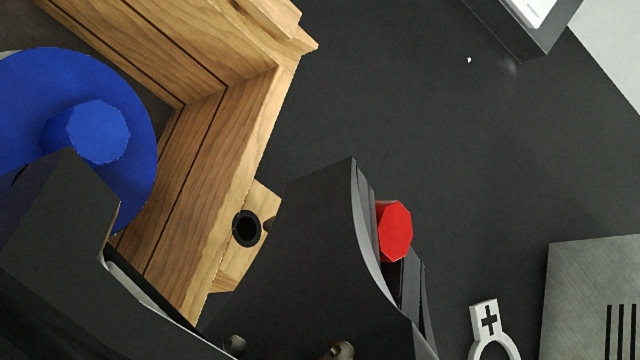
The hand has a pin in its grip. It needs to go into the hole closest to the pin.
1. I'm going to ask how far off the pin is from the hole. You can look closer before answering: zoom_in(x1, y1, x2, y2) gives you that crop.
zoom_in(220, 160, 320, 260)
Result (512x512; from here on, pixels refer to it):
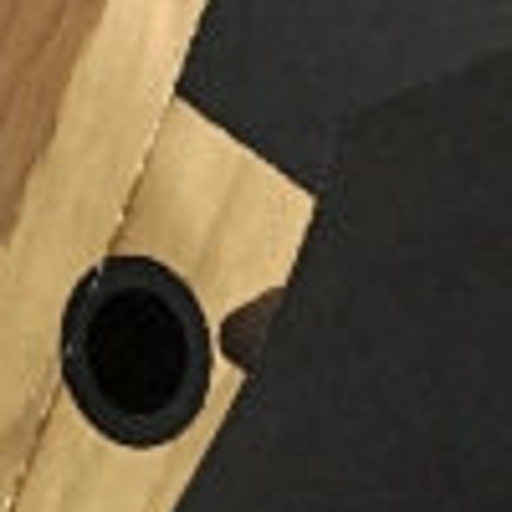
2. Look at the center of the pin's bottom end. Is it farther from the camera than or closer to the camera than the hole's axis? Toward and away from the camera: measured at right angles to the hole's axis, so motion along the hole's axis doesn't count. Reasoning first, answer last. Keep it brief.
Leading end at (233, 336), hole at (137, 351)
Gap along the axis ≈ 3.4 mm
Pushed straight in, it lands at (194, 343)
Its miss has a component of 57.3 px farther from the camera
Scale that way ≈ 13.71 px/mm
Offset = 57.3 / 13.71 = 4.2 mm
So: Farther
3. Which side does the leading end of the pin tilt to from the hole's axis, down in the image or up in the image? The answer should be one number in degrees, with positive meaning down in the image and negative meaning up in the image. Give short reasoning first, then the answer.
Leading end at (233, 336)
10 mm back along its center line: (360, 342)
If it were straight, that would be at (352, 315)
The difference has a component of 28.0 px down in the image
At about 18.44 px/mm, that's 28.0 / 18.44 = 1.5 mm
Its rear end leans asin(1.5 / 10) = 9° that way, so its leading end points up in the image
So: -9
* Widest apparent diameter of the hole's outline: 129 px
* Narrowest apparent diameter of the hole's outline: 99 px
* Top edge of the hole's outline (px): (126, 286)
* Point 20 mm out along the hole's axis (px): (377, 307)
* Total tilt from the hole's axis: 9 degrees
